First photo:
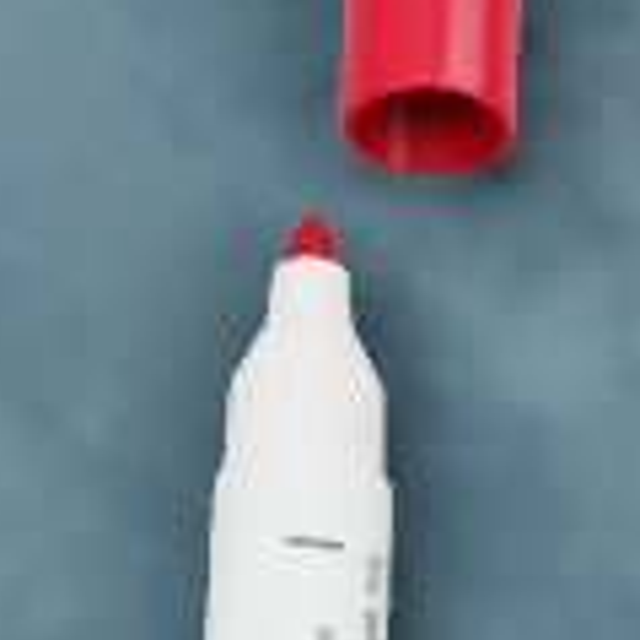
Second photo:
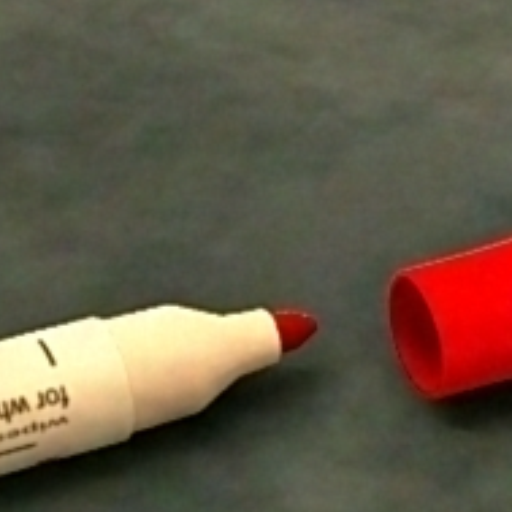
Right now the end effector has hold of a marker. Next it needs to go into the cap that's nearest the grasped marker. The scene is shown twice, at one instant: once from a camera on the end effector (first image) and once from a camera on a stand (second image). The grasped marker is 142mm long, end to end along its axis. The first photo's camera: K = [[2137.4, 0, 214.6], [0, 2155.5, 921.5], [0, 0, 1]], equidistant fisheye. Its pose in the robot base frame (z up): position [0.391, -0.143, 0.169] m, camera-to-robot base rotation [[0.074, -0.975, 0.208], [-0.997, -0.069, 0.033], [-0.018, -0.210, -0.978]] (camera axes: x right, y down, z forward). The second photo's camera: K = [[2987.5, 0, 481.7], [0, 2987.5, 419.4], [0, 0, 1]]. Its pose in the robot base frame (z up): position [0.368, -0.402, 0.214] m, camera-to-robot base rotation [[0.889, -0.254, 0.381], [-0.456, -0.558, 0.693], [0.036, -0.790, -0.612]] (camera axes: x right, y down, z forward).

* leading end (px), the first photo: (313, 218)
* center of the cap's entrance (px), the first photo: (427, 131)
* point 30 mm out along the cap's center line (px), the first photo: (414, 436)
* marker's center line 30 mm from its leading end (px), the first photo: (301, 531)
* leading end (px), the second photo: (314, 324)
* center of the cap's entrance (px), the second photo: (415, 335)
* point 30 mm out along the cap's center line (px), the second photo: (176, 400)
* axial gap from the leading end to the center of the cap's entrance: 9 mm
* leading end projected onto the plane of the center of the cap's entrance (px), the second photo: (380, 306)
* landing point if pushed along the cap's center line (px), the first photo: (318, 136)
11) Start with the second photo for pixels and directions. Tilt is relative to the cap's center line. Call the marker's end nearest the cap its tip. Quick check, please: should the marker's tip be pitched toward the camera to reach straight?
Yes
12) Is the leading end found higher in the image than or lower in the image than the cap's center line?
higher
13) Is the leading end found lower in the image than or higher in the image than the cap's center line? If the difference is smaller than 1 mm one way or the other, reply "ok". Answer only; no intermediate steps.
higher
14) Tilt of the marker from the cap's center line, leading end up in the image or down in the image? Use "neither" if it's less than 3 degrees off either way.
neither
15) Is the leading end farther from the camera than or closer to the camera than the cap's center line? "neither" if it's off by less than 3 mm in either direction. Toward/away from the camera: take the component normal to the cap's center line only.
farther
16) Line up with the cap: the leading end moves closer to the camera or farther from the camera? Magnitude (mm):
closer, 9 mm
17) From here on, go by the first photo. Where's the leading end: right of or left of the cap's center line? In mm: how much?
left, 10 mm
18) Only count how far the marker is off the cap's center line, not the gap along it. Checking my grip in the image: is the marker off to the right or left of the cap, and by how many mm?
Left, 10 mm
